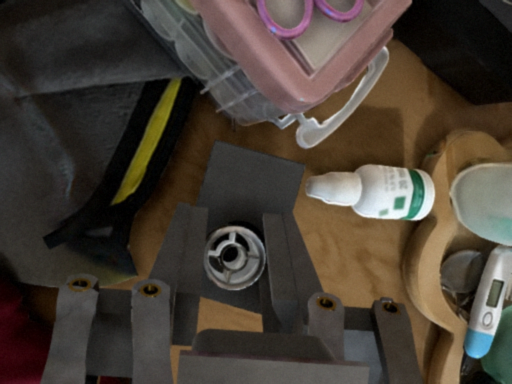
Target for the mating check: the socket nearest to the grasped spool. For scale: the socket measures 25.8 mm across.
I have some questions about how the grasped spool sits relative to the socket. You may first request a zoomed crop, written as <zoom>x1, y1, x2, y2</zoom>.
<zoom>140, 160, 290, 310</zoom>
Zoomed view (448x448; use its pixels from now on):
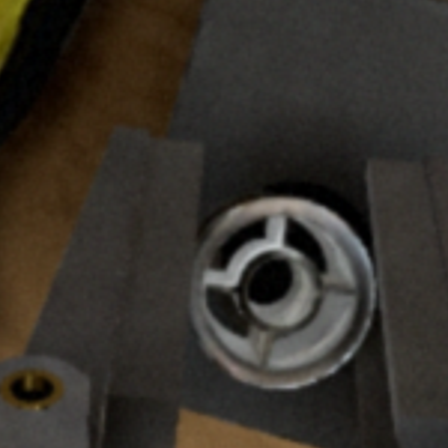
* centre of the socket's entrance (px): [294, 265]
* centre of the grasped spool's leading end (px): [263, 276]
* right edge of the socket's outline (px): [378, 265]
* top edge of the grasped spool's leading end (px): [263, 192]
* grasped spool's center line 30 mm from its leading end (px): [278, 290]
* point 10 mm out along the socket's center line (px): [288, 271]
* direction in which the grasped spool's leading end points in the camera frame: [-0.12, 0.06, 0.99]
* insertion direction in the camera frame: [0.06, 0.02, 1.00]
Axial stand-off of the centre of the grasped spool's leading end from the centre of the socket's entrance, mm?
Hard to tell when looking along the axis: roughly 0 to 24 mm. A side view would help.
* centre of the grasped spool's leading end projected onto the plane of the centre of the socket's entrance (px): [267, 272]
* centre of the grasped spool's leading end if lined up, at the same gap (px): [291, 268]
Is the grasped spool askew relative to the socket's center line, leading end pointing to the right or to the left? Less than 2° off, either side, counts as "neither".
left
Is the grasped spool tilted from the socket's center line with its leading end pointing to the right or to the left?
left
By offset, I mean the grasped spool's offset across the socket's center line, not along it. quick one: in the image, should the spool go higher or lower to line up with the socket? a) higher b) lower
a
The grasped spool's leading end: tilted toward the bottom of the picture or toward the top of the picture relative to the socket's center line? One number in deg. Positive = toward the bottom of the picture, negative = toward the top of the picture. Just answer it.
+2
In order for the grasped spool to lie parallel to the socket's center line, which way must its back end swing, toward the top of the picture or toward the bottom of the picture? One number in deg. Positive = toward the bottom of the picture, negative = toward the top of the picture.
+2
